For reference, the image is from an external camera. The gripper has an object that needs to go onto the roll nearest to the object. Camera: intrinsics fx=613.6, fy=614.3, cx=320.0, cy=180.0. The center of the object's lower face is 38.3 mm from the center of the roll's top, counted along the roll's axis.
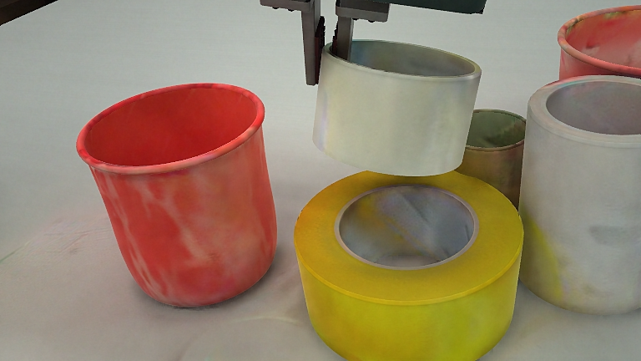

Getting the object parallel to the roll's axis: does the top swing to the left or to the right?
Left
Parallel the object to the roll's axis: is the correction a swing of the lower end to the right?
Yes
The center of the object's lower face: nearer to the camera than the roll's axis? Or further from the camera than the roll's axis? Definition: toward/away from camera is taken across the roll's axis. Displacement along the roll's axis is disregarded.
Further
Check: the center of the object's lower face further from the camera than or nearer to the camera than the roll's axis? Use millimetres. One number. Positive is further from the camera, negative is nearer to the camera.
26.9
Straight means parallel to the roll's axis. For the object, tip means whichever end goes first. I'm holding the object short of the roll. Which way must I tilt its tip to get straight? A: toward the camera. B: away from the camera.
B
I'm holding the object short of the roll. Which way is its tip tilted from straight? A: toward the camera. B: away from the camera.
A
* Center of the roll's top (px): (405, 222)
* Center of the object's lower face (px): (386, 145)
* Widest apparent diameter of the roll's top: 229 px
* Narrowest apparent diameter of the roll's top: 138 px
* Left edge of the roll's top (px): (293, 226)
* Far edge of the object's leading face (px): (384, 122)
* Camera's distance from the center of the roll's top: 37.1 cm
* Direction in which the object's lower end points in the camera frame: [-0.11, 0.91, 0.40]
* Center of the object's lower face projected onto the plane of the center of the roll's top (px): (389, 198)
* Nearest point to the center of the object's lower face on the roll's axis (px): (403, 168)
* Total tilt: 15°
